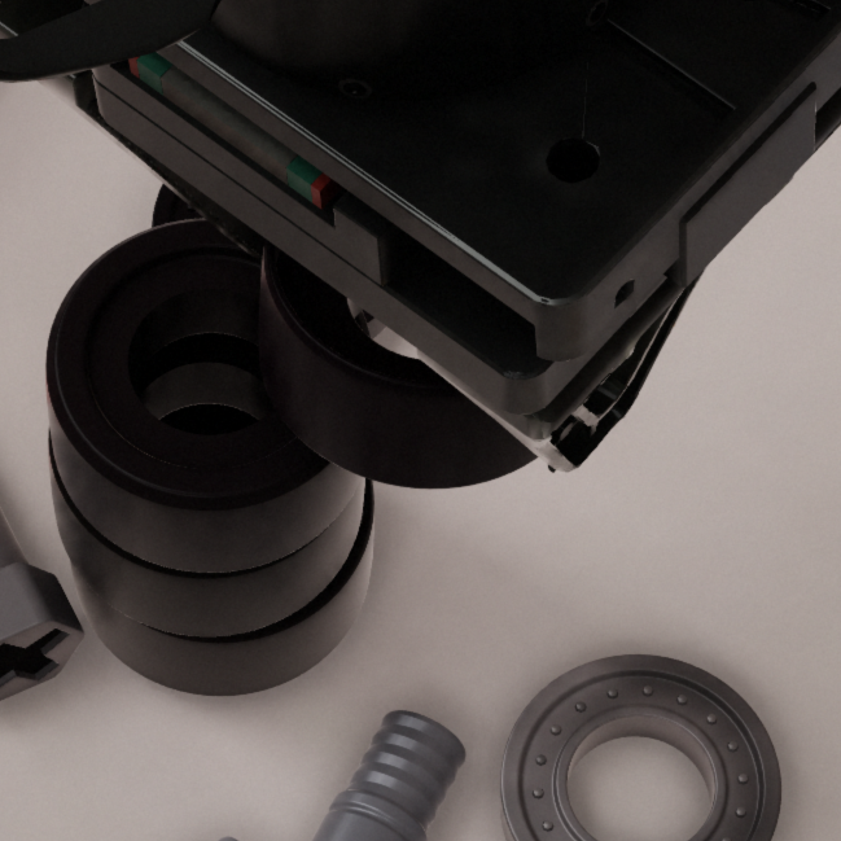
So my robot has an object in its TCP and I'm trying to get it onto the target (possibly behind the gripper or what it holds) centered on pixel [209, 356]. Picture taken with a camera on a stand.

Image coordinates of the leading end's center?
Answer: [424, 362]
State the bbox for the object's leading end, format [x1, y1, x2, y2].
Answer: [259, 235, 588, 495]
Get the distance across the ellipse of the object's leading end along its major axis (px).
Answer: 330
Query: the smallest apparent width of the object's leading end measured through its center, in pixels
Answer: 259
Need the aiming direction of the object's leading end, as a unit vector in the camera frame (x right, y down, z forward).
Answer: [-0.08, 0.60, 0.79]
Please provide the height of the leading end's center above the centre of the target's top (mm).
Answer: 7
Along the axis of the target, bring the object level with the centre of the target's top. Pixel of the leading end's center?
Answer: [422, 383]
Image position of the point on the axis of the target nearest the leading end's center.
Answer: [209, 334]
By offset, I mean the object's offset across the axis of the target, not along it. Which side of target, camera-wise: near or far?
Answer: Near.
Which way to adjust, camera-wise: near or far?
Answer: Far.
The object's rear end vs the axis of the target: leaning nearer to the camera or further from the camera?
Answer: Further
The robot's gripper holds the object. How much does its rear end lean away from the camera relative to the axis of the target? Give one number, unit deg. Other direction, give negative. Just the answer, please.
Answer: 10.9
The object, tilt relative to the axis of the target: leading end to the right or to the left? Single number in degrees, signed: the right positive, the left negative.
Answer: -2.0
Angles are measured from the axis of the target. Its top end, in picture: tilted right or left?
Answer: right
